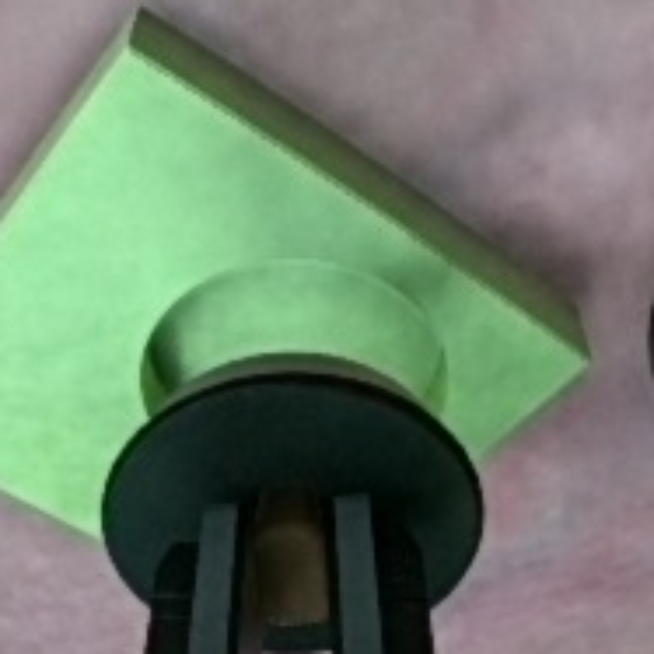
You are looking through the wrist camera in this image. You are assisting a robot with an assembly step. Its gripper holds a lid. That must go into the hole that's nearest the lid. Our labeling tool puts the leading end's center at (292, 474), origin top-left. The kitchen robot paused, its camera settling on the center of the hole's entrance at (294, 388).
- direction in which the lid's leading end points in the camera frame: [0.04, -0.68, 0.73]
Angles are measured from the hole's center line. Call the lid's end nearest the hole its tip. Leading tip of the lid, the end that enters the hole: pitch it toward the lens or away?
Toward the lens
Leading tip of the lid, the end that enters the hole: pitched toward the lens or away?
Away
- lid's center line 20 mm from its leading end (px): (293, 562)
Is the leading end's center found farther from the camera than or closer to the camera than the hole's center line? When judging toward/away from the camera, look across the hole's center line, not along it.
closer
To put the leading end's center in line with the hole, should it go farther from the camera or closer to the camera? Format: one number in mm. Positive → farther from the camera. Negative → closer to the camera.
16.4
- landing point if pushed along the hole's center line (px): (293, 322)
